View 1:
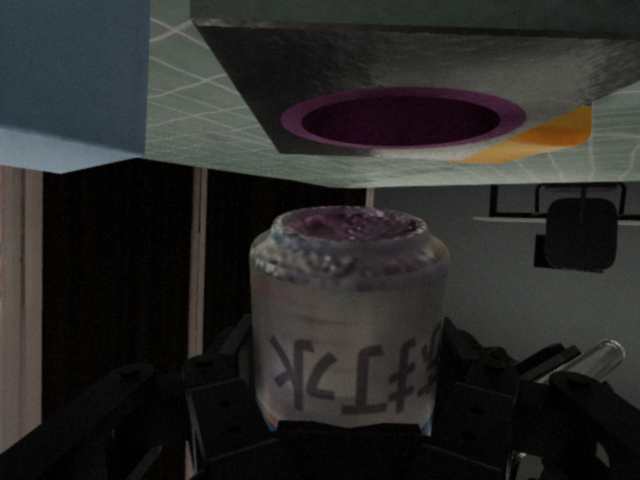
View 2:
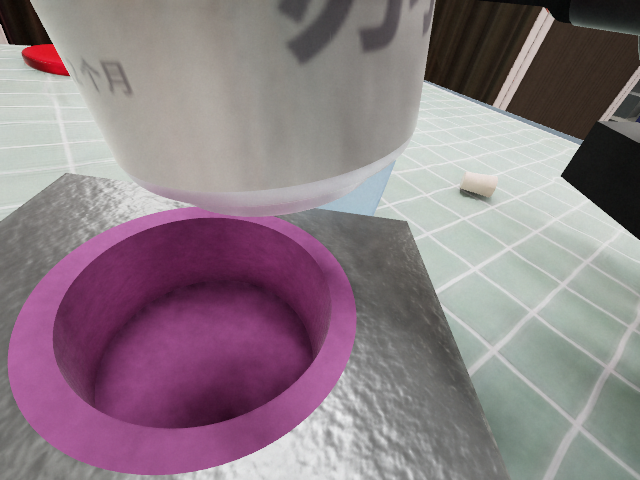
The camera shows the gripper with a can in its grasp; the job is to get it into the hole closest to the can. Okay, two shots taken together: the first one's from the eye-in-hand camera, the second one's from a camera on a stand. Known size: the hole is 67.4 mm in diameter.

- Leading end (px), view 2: (276, 159)
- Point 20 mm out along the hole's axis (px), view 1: (393, 183)
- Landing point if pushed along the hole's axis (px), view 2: (267, 257)
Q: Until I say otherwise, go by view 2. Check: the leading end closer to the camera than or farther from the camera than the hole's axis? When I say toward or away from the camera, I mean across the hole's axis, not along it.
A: Farther
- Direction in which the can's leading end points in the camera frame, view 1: [0.01, -0.96, -0.28]
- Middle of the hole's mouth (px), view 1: (395, 127)
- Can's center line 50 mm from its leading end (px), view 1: (344, 354)
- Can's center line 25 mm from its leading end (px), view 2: (257, 41)
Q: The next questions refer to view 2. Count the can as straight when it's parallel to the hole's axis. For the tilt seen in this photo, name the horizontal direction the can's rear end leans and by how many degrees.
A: Left, 13°
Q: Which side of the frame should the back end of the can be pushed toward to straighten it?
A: Right
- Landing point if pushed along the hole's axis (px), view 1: (353, 115)
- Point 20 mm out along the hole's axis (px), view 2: (206, 234)
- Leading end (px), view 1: (349, 220)
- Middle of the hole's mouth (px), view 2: (210, 290)
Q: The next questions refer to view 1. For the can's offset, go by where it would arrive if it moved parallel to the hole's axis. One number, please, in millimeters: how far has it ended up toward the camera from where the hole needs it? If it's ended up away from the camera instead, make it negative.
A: +15 mm
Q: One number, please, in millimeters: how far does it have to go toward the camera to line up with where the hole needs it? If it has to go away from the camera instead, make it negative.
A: -15 mm
